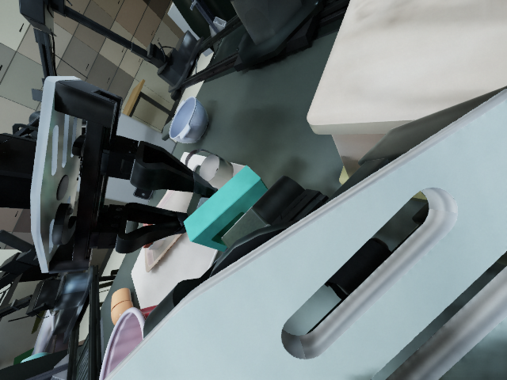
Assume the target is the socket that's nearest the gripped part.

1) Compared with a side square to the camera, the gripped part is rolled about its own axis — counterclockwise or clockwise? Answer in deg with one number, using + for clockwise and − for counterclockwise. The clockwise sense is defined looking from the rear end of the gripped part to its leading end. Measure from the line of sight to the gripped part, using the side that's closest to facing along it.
-12
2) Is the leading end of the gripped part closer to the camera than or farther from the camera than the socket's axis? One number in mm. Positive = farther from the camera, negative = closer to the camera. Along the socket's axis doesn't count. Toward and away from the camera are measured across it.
-18.1
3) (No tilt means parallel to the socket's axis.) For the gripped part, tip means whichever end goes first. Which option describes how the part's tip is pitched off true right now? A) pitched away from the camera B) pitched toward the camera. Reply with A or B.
B
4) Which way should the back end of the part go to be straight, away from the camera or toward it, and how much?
Toward the camera, 13 degrees.
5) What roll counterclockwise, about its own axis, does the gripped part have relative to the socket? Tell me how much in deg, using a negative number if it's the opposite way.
3
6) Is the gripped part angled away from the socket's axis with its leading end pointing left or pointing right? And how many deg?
left, 6°
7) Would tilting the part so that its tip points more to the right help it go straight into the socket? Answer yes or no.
yes
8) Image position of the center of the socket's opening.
(236, 231)
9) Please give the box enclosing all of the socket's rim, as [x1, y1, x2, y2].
[210, 211, 258, 248]
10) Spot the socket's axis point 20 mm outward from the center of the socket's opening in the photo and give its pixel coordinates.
(246, 246)
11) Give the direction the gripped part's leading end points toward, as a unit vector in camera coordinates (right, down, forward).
[-0.65, -0.62, 0.43]
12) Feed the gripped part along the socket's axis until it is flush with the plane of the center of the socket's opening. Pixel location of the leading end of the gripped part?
(239, 217)
